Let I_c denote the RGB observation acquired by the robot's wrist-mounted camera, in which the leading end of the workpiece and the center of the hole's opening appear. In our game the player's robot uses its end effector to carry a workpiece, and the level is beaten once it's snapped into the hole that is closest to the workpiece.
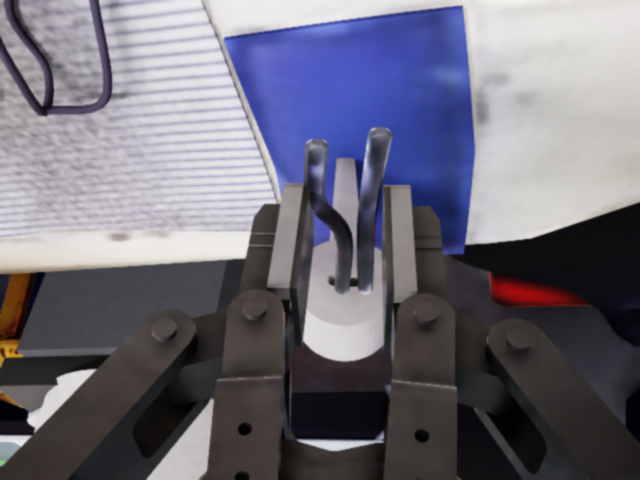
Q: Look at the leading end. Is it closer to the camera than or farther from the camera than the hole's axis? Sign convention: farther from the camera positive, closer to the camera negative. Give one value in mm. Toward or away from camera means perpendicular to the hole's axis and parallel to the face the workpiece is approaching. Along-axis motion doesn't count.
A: -16.2
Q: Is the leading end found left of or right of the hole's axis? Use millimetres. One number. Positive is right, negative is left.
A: 2.7
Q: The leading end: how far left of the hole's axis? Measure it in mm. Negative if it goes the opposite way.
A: -2.7
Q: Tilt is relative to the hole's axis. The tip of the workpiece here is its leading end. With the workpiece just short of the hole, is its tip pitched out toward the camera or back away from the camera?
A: Back away from the camera
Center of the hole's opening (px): (345, 280)
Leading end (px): (353, 291)
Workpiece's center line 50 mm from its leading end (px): (359, 194)
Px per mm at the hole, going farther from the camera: 2.4
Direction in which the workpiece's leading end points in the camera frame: [0.01, 0.56, 0.83]
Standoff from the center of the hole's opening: 18.8 mm
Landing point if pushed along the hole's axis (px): (351, 320)
